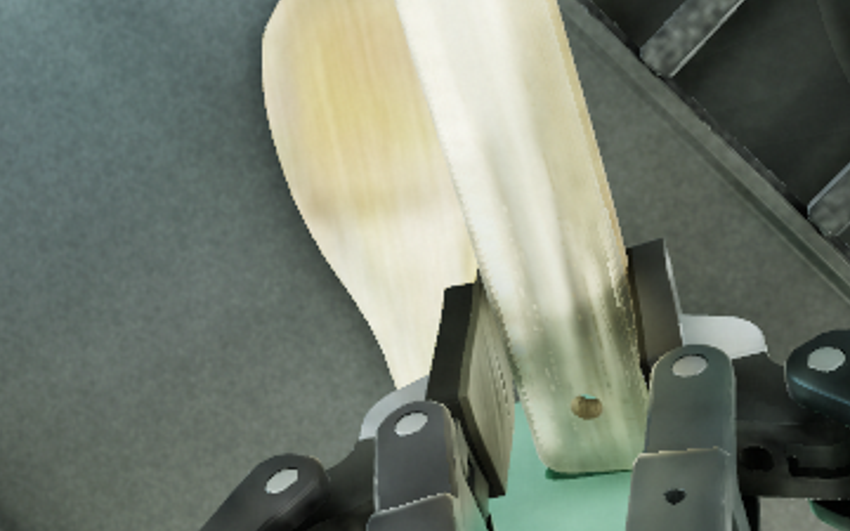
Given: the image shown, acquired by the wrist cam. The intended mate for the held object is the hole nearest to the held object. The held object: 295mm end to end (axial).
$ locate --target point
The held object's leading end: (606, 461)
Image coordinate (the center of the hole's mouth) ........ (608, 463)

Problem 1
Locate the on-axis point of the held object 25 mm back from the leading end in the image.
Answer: (579, 373)
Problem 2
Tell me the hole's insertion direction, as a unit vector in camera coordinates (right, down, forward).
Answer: [0.29, 0.87, 0.40]
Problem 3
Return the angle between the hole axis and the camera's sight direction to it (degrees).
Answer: 57
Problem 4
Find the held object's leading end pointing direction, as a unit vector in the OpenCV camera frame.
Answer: [0.24, 0.76, 0.61]
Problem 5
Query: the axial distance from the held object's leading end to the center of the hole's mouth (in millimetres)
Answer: 1.8
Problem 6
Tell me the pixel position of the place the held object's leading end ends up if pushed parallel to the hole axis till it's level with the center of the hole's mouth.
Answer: (608, 467)
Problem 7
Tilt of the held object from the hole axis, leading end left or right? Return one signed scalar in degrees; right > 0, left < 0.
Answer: -1
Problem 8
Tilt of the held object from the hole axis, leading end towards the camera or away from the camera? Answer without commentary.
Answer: Away
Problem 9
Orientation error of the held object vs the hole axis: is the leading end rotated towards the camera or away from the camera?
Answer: Away
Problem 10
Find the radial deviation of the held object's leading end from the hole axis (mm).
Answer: 1.6
